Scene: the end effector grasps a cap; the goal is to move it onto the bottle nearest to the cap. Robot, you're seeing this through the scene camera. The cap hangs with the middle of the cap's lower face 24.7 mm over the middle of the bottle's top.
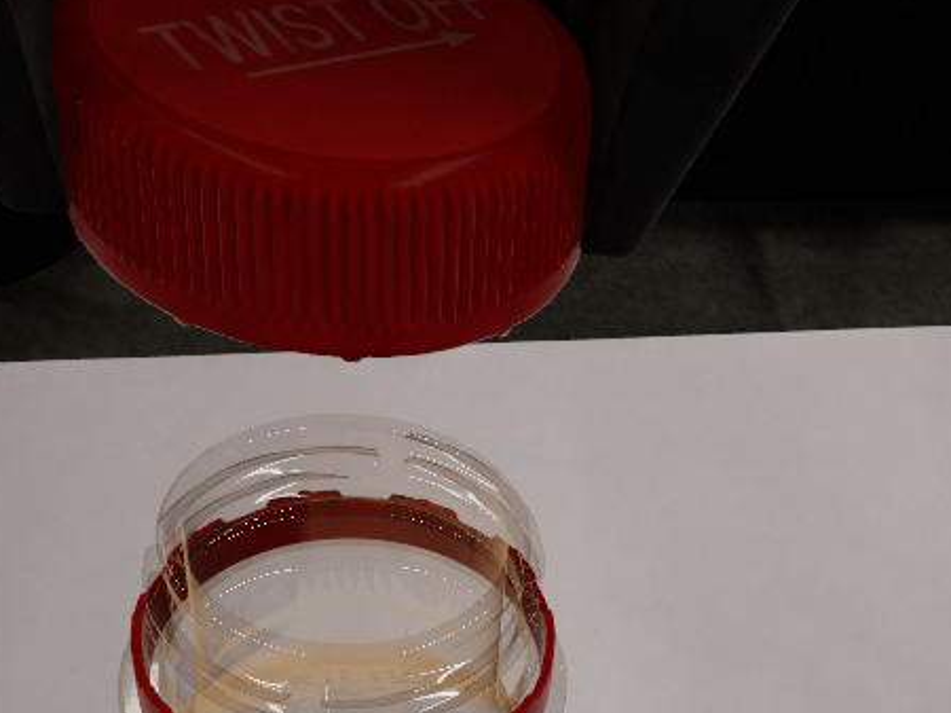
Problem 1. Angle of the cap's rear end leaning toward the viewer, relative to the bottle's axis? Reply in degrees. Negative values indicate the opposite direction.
0
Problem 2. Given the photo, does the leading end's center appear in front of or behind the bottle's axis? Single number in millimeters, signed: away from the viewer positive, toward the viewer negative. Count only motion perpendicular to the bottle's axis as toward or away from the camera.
4.4
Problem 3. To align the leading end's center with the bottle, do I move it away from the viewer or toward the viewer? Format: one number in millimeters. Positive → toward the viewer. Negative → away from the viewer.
4.4
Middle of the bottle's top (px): (351, 526)
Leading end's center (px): (338, 208)
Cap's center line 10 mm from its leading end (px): (337, 68)
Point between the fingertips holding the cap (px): (338, 178)
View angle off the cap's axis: 54 degrees
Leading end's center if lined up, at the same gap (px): (346, 251)
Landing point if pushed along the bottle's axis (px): (344, 483)
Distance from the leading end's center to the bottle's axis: 4.4 mm
